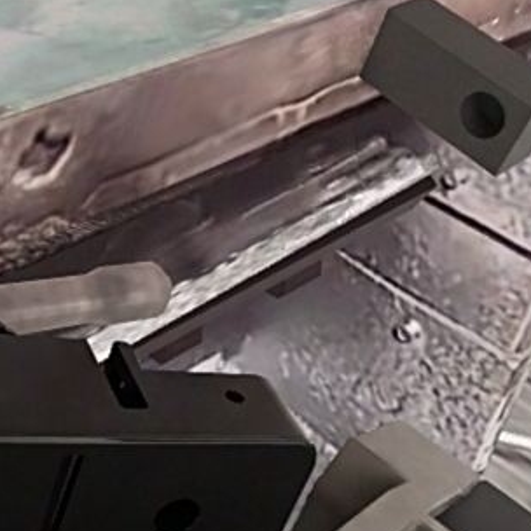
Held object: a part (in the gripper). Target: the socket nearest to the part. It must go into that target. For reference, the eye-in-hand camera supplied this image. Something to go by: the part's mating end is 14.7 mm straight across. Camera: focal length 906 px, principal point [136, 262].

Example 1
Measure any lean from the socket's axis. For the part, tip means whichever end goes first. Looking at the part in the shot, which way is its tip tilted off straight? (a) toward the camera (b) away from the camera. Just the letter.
b
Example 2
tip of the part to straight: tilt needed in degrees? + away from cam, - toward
-10°
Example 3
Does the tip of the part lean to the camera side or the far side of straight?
It leans to the far side, by 10°.
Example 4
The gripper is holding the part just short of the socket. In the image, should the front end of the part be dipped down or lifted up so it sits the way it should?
up
